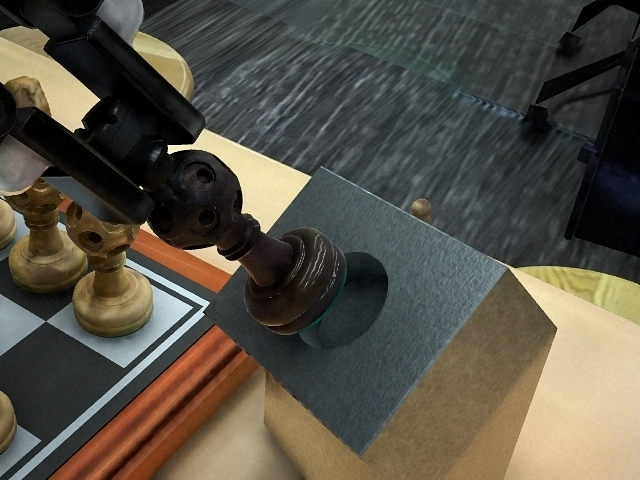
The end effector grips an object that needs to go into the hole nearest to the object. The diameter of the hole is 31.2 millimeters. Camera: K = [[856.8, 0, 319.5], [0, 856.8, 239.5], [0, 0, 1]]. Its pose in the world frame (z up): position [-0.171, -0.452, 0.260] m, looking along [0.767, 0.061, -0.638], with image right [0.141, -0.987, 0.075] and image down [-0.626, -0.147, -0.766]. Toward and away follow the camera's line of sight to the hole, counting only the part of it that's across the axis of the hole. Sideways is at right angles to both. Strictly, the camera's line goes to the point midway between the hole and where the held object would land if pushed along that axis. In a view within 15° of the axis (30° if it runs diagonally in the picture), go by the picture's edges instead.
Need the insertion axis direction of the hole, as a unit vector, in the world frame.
[0.27, -0.57, -0.78]
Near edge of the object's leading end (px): x=331, y=312
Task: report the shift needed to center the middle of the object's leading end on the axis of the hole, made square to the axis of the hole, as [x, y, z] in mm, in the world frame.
[-1.7, -5.7, 3.6]
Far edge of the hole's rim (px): x=311, y=274
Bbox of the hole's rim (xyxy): [294, 251, 388, 349]
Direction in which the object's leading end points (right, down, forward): [0.63, 0.54, 0.56]
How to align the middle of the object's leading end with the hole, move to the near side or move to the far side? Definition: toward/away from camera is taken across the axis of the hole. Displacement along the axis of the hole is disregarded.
Near side
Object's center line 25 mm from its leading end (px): x=247, y=243
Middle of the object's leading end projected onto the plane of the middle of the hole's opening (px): x=320, y=301
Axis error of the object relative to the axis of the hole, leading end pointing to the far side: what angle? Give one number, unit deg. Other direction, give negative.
-7.9
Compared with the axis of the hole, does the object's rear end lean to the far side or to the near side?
Far side
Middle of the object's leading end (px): x=307, y=289
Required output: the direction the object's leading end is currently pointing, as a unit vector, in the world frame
[0.19, -0.67, -0.72]
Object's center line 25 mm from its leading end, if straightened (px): x=254, y=245
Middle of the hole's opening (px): x=340, y=299
